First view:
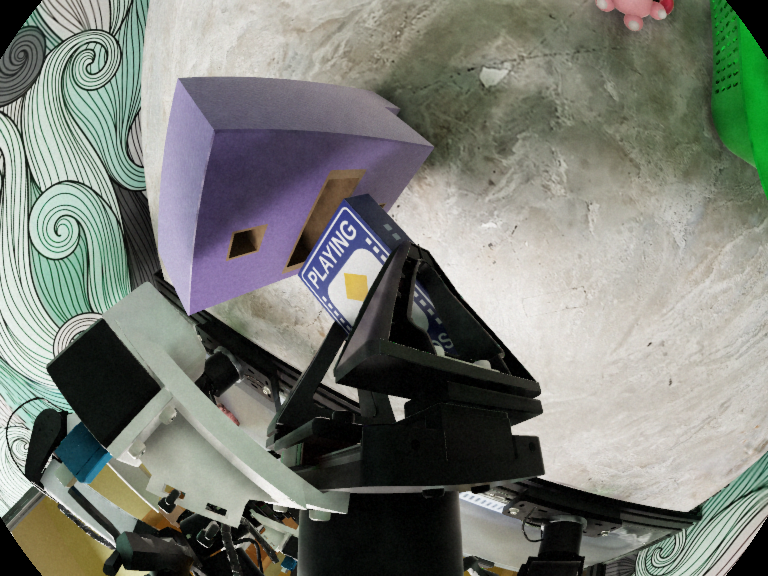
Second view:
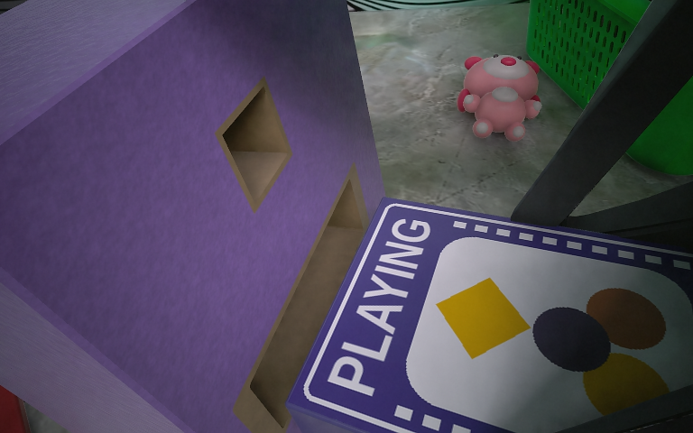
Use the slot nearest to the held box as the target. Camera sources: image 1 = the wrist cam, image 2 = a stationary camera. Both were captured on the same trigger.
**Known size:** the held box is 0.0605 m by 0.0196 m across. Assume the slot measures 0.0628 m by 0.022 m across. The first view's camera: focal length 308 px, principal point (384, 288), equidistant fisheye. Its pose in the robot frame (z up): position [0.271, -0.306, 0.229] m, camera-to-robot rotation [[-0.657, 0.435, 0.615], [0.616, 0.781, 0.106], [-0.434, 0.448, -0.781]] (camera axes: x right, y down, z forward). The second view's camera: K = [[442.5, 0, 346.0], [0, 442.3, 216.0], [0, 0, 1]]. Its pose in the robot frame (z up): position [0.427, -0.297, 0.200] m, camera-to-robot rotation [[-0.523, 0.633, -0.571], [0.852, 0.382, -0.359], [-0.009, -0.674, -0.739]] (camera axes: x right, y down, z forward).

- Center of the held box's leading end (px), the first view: (329, 236)
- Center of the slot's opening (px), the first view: (319, 224)
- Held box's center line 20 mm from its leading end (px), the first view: (352, 263)
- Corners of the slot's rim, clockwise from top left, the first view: (328, 179), (359, 177), (314, 258), (286, 267)
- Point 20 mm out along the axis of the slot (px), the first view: (342, 250)
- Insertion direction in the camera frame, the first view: [-0.64, -0.74, 0.20]
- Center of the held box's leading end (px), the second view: (346, 304)
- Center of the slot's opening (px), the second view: (320, 289)
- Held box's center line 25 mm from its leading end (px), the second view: (446, 330)
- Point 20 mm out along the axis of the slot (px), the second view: (395, 302)
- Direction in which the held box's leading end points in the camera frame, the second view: [-0.92, -0.17, 0.36]
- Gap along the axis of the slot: 7.6 mm
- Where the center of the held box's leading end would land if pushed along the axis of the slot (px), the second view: (319, 299)
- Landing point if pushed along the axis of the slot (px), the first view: (321, 226)

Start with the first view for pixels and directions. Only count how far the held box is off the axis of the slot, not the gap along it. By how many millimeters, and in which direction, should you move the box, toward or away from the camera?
2.5 mm toward the camera

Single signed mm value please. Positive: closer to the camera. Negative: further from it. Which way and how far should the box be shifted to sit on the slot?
2.5

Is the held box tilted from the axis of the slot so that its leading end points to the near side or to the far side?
Near side

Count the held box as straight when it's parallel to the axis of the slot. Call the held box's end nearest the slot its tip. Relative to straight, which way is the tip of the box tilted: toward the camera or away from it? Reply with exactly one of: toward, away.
toward

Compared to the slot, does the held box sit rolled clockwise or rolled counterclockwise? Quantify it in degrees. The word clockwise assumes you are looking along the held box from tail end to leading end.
0.3° counterclockwise

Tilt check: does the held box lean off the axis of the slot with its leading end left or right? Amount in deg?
0.3° left

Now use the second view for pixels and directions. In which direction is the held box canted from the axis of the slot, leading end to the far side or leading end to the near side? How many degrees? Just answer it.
1.8° to the near side
